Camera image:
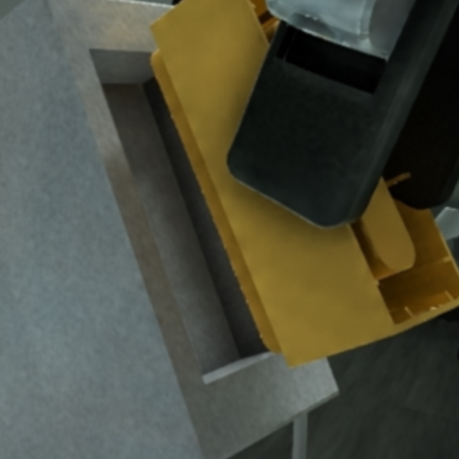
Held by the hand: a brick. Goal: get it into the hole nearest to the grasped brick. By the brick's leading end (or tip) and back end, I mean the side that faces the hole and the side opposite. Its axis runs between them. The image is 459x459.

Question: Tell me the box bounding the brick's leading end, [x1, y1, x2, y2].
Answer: [144, 52, 342, 358]
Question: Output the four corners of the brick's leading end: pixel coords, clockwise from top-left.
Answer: (144, 52), (226, 58), (342, 328), (267, 358)
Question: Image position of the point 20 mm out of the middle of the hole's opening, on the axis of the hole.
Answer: (281, 162)
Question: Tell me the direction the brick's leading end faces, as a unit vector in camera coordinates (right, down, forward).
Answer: [-0.63, 0.40, 0.66]
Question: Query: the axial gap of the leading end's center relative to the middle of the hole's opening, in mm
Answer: 10 mm
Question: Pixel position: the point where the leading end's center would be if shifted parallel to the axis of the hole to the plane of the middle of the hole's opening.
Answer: (205, 209)
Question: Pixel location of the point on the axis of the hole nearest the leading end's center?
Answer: (235, 183)
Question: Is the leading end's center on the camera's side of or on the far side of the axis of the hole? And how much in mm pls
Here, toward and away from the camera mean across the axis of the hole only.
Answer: Far side, 2 mm
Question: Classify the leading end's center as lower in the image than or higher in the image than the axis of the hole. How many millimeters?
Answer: Lower, 2 mm
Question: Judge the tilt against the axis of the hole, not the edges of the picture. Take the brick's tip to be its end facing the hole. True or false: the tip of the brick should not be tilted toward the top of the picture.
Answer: False
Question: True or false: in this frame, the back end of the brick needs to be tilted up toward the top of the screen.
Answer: False
